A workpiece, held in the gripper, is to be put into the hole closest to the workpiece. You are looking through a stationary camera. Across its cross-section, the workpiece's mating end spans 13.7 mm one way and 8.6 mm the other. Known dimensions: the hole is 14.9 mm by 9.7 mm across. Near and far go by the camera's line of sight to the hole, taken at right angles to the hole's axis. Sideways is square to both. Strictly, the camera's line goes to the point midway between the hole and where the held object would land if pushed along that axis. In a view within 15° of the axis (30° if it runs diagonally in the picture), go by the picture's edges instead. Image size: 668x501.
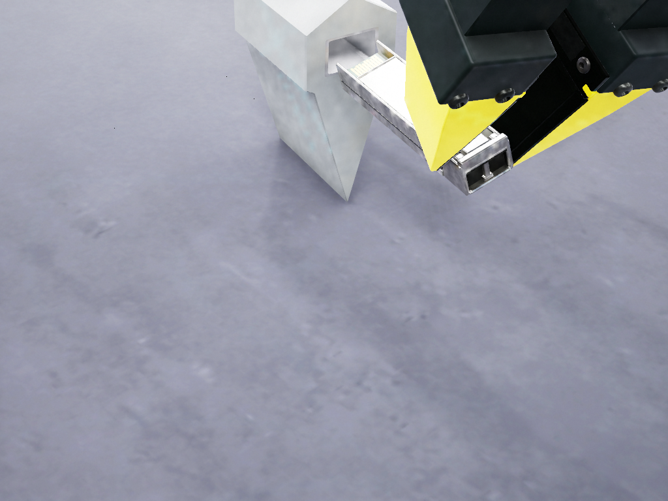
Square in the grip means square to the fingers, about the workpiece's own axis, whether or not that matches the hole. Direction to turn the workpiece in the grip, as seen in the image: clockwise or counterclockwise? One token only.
clockwise
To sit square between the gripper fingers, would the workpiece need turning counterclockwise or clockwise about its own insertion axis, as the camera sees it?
Clockwise
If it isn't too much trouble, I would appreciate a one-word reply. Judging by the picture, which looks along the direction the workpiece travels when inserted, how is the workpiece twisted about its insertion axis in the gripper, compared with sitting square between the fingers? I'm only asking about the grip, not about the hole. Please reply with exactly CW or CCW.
CCW
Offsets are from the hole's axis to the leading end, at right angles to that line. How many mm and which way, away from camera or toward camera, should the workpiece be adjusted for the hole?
3 mm away from the camera.
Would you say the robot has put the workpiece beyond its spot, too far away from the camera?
No
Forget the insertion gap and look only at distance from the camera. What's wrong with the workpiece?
Too close to the camera.
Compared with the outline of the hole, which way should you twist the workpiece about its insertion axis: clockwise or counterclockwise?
Twist it clockwise.
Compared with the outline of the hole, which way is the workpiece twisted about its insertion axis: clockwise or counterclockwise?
It's twisted counterclockwise.
